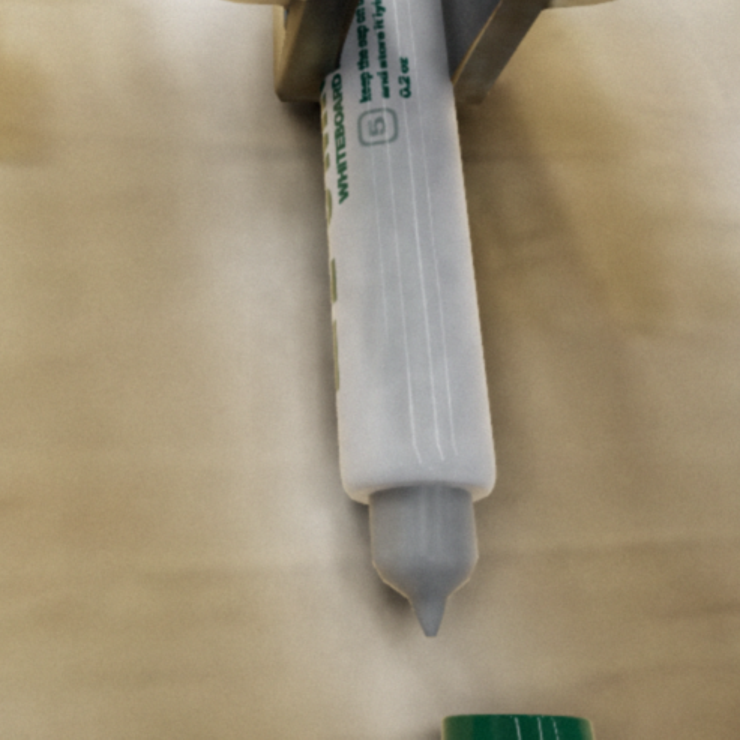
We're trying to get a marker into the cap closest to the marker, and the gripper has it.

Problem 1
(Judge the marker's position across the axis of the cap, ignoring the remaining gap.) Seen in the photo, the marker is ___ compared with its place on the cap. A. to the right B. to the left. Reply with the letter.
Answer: B

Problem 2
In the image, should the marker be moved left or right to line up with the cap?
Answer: Right

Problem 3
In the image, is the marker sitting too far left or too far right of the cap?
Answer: Left
